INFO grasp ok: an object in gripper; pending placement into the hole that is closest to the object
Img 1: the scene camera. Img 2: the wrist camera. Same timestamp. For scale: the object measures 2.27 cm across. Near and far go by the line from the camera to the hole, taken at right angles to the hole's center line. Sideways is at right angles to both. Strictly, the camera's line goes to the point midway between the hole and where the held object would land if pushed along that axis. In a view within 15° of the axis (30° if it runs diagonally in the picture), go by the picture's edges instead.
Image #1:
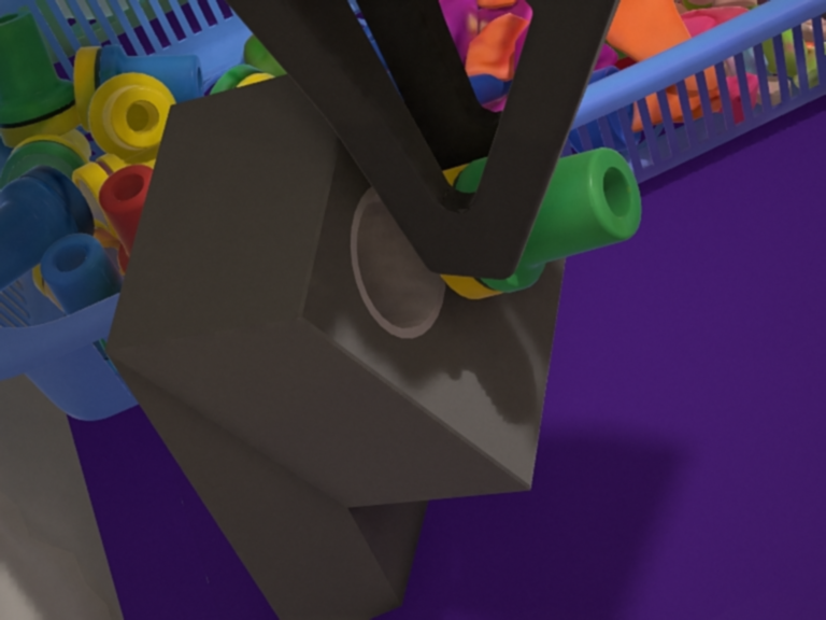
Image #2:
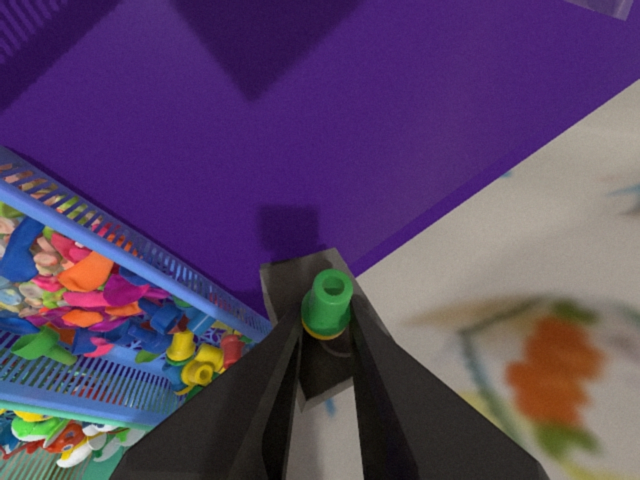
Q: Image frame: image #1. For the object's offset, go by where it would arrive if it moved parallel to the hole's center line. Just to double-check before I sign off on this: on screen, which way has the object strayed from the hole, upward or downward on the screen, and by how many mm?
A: Upward, 2 mm
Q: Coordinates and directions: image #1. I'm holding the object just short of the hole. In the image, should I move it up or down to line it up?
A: down
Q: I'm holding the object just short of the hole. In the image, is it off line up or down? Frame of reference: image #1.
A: up
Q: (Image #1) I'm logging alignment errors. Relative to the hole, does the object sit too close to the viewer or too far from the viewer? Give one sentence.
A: It sits too far from the viewer.
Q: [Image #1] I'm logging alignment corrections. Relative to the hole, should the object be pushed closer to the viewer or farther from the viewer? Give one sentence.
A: It should be pushed closer to the viewer.
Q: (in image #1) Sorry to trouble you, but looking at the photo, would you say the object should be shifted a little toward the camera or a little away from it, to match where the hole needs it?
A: toward
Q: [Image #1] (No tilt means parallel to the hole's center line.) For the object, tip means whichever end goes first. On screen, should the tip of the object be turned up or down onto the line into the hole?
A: up
